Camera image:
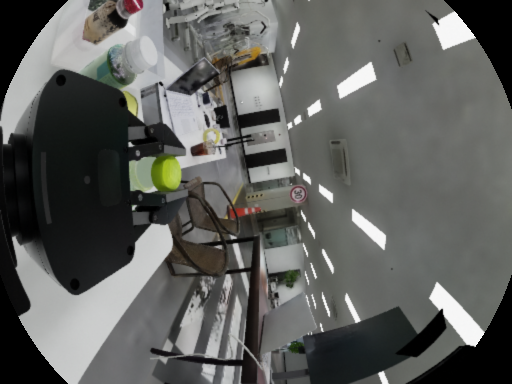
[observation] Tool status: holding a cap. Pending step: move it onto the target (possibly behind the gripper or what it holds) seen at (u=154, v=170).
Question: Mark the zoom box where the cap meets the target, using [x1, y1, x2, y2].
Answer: [140, 120, 240, 220]
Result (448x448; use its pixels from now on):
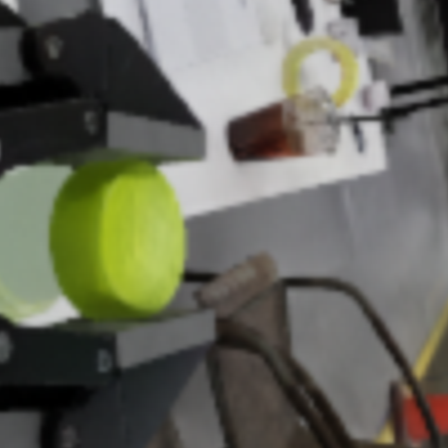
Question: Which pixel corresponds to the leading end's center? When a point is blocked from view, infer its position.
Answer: [100, 241]
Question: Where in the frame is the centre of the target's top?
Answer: [65, 226]
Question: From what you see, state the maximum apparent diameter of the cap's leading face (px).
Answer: 160 px
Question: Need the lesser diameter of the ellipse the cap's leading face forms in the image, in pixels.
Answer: 96 px
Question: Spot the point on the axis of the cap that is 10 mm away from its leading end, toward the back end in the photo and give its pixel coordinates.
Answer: [140, 238]
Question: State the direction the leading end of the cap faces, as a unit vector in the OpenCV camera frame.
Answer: [-0.99, 0.02, 0.16]
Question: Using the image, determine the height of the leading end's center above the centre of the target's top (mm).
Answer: 4.3 mm
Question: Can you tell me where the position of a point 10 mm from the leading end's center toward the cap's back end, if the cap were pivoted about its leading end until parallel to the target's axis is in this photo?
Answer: [143, 230]
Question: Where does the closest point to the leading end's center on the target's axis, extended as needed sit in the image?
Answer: [83, 221]
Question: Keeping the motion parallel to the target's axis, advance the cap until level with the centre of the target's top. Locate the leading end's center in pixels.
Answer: [82, 246]
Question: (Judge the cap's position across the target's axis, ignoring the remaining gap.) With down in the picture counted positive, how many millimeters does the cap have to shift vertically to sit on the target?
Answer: -4.5 mm
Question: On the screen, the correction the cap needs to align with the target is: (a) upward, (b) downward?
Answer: (a) upward
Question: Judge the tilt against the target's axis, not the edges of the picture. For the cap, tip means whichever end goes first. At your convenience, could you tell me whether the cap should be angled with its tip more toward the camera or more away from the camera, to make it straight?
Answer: Toward
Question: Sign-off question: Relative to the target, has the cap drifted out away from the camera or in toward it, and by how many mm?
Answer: Out away from the camera, 4.6 mm
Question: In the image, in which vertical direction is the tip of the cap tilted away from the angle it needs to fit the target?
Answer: Up
